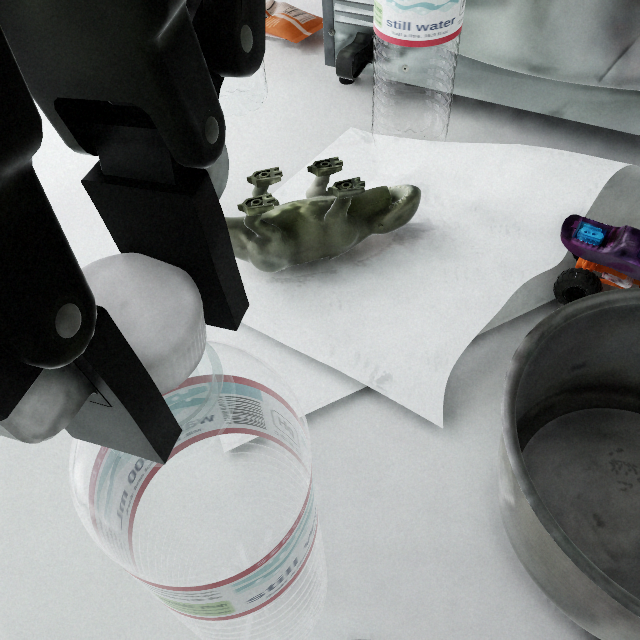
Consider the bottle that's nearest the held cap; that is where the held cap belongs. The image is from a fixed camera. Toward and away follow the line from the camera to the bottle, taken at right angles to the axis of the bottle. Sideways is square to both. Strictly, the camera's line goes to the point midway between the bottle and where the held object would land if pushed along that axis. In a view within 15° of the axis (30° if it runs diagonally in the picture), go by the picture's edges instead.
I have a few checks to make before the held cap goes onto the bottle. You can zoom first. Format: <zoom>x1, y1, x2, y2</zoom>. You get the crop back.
<zoom>0, 240, 260, 500</zoom>
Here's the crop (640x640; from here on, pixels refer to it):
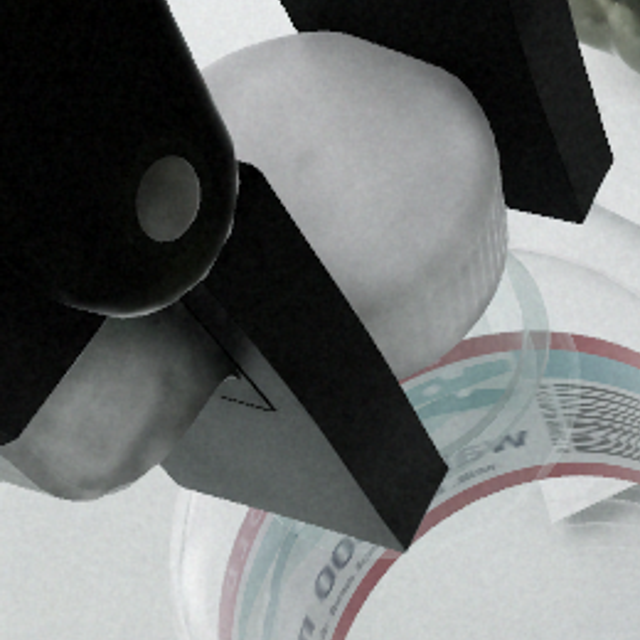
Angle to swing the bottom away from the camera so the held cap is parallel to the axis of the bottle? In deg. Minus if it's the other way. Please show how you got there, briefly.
If it were straight, the held cap would be seen about 42° from end-on
It's seen about 33° from end-on
Its rear end leans 42 - 33 = 9° closer to the camera, so its bottom points farther from the camera
Final answer: -9
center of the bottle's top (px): [389, 348]
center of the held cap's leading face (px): [334, 243]
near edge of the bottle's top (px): [451, 469]
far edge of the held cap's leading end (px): [274, 120]
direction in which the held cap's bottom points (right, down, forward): [-0.11, 0.56, 0.82]
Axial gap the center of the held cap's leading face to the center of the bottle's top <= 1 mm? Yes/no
no
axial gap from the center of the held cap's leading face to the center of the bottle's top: 15.5 mm
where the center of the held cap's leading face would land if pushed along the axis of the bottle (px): [387, 347]
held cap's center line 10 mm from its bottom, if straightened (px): [293, 163]
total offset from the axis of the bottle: 0.2 mm
